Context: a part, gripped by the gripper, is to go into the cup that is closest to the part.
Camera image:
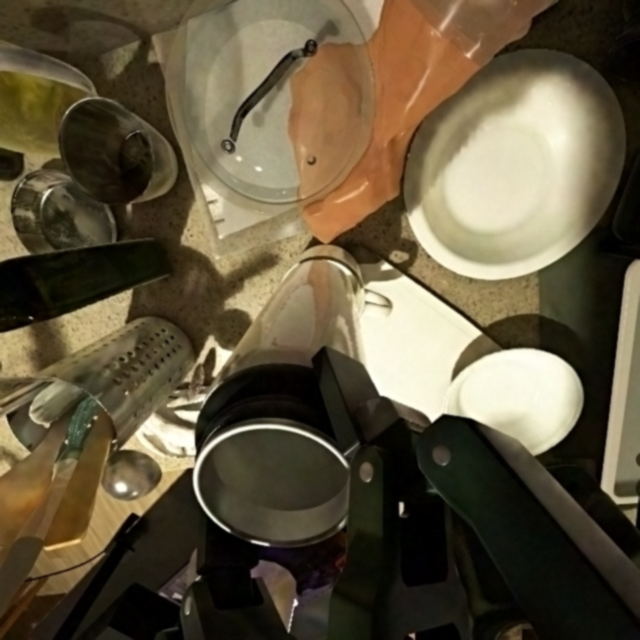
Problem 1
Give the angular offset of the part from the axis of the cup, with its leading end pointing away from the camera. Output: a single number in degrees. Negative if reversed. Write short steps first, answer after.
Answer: If it were straight, the part would be seen about 16° from end-on
It's seen about 17° from end-on
Its rear end leans 17 - 16 = 1° further from the camera, so its leading end points nearer to the camera
Answer: -1
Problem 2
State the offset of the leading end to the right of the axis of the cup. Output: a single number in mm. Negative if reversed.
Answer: -5.1
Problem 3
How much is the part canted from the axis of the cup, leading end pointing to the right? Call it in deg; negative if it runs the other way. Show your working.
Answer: Leading end at [317, 295]
50 mm back along its center line: [313, 312]
If it were straight, that would be at [312, 311]
The difference has a component of 1.1 px to the right
At about 1.22 px/mm, that's 1.1 / 1.22 = 0.9 mm
Its rear end leans asin(0.9 / 50) = 1° that way, so its leading end points to the left
Answer: -1
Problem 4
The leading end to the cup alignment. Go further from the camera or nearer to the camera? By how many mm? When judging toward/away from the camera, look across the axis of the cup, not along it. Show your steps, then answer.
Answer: Leading end at [317, 295], cup at [321, 299]
Gap along the axis ≈ 27.7 mm
Pushed straight in, it lands at [319, 288]
Its miss has a component of 10.4 px nearer to the camera
Scale that way ≈ 0.91 px/mm
Offset = 10.4 / 0.91 = 11.4 mm
Answer: further, 11.4 mm
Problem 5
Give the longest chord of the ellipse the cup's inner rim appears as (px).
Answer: 80 px
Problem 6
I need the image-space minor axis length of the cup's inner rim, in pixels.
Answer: 76 px
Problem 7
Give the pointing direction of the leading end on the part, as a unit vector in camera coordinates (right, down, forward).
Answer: [0.05, -0.36, 0.93]
